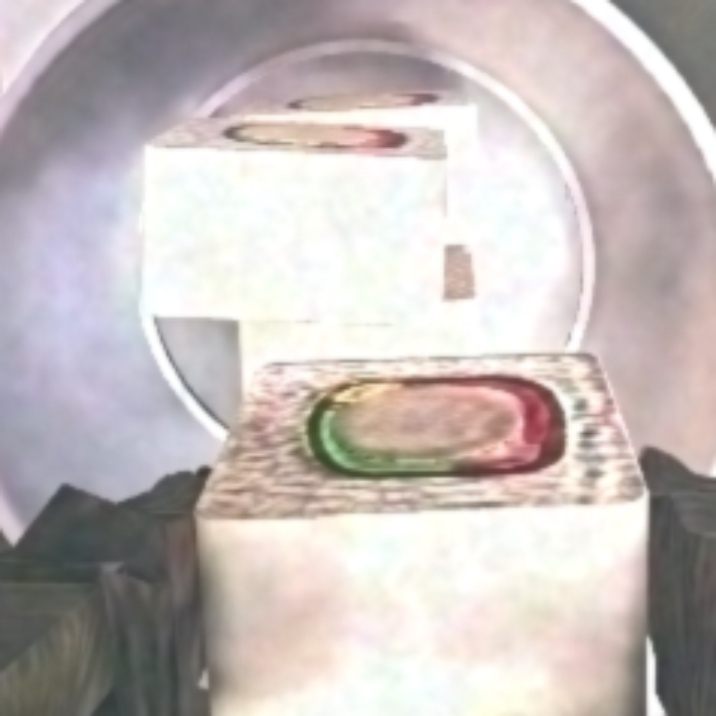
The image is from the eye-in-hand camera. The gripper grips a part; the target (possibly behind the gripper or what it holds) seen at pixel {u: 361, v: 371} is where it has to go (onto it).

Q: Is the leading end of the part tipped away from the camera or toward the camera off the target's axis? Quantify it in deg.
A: 4° toward

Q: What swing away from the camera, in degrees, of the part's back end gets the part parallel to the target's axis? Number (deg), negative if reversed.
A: -4

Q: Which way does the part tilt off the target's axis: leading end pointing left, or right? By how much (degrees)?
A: 1° right

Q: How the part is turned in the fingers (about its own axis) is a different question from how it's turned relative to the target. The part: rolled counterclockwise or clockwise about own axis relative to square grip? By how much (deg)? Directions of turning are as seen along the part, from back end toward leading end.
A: 1° counterclockwise

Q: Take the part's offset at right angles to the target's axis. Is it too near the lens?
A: Yes

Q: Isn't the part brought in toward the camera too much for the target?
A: Yes
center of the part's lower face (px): (431, 444)
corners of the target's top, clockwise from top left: (238, 311), (474, 297), (481, 431), (249, 445)
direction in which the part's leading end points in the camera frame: [-0.01, -0.21, 0.98]
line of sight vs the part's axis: 24°
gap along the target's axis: 53.0 mm
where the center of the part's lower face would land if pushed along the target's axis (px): (423, 322)
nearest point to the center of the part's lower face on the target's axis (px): (345, 512)
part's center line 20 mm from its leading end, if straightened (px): (436, 518)
